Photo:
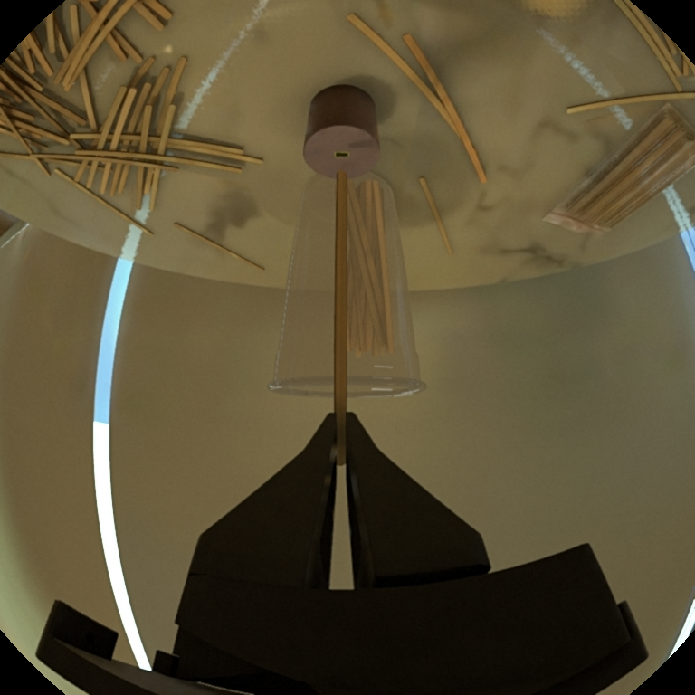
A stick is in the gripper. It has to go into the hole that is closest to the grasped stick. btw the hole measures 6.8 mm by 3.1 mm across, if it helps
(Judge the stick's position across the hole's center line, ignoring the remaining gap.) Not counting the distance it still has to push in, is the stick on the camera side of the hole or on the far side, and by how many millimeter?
On the camera side, 3.7 mm.

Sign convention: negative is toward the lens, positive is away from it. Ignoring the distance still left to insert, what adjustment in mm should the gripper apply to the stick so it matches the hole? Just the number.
3.7

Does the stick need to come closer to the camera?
No.

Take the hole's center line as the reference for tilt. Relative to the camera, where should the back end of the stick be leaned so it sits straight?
Toward the camera

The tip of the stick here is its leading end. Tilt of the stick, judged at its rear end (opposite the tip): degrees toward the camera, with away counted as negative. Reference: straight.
-5°
